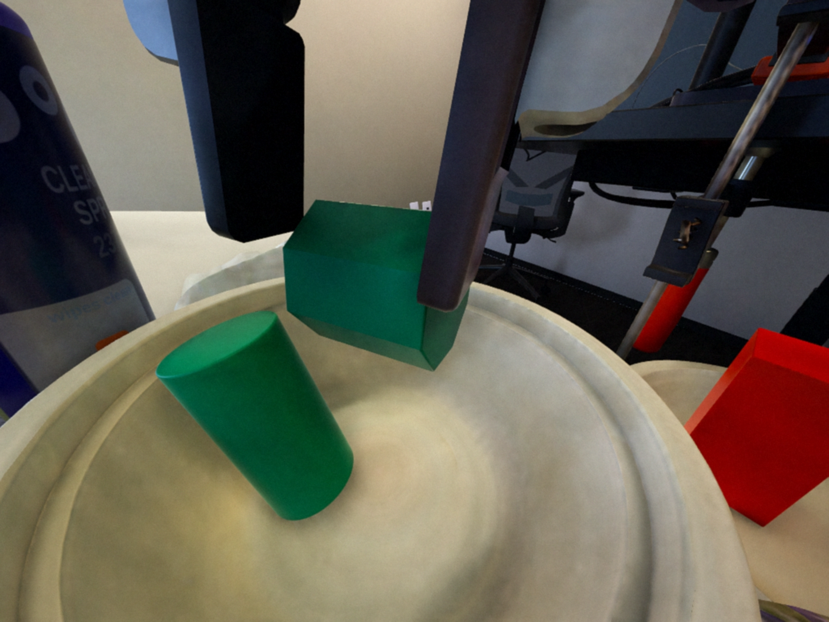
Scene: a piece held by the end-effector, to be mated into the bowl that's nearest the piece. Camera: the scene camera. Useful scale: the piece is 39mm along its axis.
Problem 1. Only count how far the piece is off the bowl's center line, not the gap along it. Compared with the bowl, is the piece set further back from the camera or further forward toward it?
Further back
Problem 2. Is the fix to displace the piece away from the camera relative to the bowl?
No
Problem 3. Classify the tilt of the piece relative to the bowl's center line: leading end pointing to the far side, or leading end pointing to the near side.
near side
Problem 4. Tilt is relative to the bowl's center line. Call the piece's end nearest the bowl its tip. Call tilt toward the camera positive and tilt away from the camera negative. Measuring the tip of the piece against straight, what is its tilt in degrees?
+8°
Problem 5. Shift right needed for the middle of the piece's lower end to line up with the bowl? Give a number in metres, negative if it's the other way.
-0.0025
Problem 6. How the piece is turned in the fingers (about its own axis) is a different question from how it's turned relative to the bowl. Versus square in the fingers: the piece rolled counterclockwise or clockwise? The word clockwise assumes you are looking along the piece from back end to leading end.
clockwise
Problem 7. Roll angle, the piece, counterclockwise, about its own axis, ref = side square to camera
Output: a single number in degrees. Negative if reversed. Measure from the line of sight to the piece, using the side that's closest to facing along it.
-28
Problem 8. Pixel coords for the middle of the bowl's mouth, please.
[377, 362]
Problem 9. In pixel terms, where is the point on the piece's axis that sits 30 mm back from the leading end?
[391, 241]
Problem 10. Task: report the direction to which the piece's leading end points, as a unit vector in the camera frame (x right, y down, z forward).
[-0.09, 0.93, 0.34]
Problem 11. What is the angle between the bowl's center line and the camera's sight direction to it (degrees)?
51°
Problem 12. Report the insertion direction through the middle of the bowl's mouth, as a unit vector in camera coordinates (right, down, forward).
[-0.06, 0.88, 0.48]
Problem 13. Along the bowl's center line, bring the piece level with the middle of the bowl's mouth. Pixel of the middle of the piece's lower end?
[385, 349]
